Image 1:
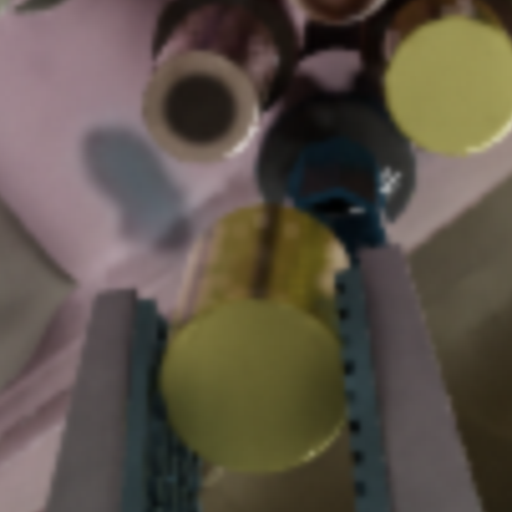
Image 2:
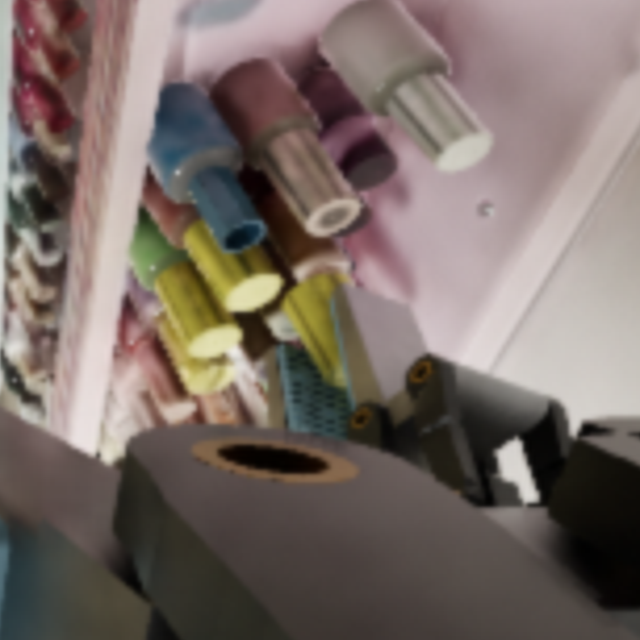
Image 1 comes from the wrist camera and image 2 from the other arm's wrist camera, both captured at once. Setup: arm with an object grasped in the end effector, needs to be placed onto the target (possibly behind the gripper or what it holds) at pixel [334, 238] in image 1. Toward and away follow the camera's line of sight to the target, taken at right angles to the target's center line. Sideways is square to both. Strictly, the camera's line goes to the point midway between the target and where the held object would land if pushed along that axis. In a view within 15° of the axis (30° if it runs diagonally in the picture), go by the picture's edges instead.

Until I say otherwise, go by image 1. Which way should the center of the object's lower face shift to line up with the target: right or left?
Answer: right
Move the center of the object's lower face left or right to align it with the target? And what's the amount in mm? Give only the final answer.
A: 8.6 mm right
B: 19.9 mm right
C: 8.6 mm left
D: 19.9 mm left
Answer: A
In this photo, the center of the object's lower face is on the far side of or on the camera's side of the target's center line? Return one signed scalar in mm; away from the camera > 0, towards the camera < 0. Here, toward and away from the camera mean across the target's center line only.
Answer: -5.2
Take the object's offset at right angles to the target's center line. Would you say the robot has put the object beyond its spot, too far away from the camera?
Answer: No
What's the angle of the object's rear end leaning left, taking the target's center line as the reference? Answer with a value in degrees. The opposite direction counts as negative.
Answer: -0.8
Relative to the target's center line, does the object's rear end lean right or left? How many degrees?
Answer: 0.8 degrees right
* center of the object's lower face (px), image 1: (268,281)
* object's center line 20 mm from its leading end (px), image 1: (261,338)
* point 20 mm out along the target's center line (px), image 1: (333,283)
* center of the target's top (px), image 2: (242,237)
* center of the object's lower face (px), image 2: (316,293)
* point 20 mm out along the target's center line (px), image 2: (264,274)
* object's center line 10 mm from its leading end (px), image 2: (328,314)
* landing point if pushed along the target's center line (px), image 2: (272,225)
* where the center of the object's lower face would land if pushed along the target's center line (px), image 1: (280,201)
